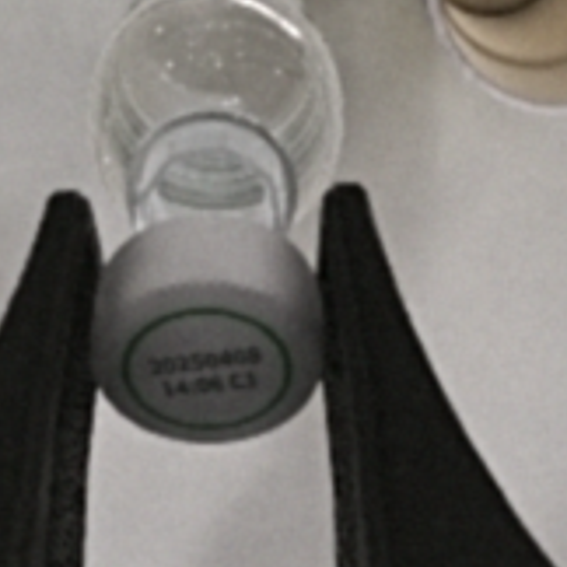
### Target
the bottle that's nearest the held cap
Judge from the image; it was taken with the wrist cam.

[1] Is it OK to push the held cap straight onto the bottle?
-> Not yet. Swing the held cap's back end 17.1° nearer to the camera, pivoting on its leading end. Then push it straight on.
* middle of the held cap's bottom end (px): (208, 300)
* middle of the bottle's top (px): (210, 218)
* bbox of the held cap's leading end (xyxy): [97, 211, 319, 379]
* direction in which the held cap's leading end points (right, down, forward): [0.03, -0.60, 0.80]
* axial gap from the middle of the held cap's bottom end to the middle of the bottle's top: 34 mm
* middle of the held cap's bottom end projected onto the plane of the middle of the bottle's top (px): (211, 219)
